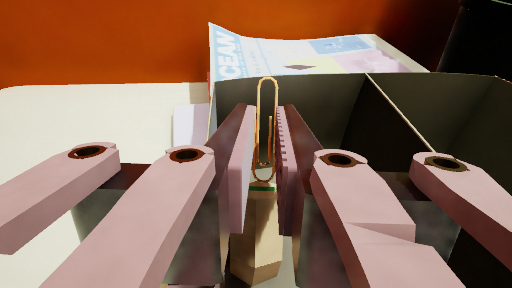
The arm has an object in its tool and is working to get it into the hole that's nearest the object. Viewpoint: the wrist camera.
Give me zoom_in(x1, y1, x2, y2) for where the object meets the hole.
zoom_in(210, 100, 320, 210)
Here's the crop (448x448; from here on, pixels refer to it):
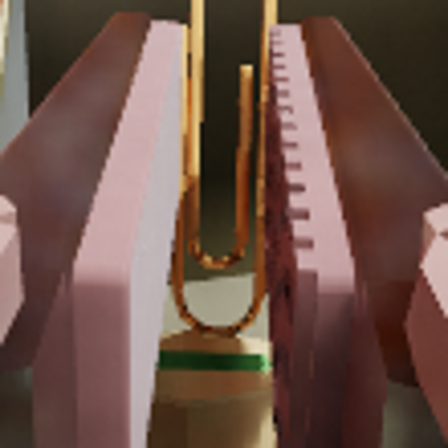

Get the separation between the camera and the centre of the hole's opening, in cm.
11.7 cm

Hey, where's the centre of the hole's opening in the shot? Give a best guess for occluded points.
[194, 360]

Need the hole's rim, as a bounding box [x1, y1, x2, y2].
[121, 350, 265, 371]

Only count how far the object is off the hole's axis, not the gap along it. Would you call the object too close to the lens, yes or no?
No

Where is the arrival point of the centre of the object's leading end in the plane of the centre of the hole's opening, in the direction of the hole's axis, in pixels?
[216, 354]

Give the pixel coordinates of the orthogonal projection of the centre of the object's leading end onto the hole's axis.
[195, 342]

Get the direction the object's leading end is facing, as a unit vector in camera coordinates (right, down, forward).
[-0.02, 0.98, 0.19]

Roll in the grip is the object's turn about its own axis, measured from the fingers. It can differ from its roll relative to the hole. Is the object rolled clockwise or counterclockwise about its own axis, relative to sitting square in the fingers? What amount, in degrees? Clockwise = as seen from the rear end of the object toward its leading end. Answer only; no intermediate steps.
clockwise, 5°

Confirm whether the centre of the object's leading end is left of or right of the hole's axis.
right

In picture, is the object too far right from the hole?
Yes

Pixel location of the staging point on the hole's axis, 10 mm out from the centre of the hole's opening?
[196, 272]

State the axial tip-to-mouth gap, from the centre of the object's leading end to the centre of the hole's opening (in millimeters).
2.1 mm

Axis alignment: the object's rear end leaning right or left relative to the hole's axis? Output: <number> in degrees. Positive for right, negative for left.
0
